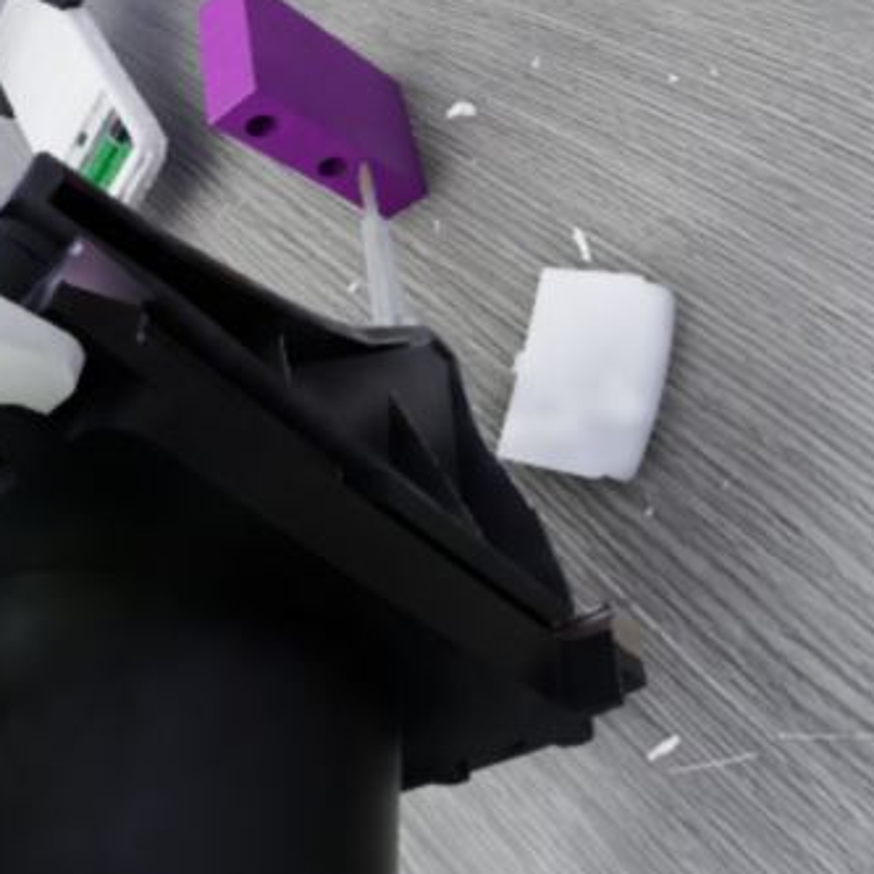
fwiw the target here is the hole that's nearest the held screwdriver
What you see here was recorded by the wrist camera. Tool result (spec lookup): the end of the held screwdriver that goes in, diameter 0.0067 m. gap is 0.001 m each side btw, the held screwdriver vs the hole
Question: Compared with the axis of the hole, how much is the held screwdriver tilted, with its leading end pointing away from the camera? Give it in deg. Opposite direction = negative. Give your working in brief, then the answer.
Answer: If it were straight, the held screwdriver would be seen about 53° from end-on
It's seen about 40° from end-on
Its back end leans 53 - 40 = 13° nearer to the camera, so its leading end points further from the camera
Final answer: 13
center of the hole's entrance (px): [333, 167]
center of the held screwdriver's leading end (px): [362, 164]
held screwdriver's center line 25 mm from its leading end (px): [374, 227]
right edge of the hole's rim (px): [348, 164]
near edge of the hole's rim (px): [331, 157]
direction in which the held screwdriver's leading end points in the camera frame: [-0.11, -0.76, 0.64]

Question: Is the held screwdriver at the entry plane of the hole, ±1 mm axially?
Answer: yes
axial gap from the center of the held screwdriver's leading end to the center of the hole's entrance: 0.9 mm
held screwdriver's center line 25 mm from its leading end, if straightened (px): [378, 239]
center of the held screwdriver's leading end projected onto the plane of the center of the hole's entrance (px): [361, 162]
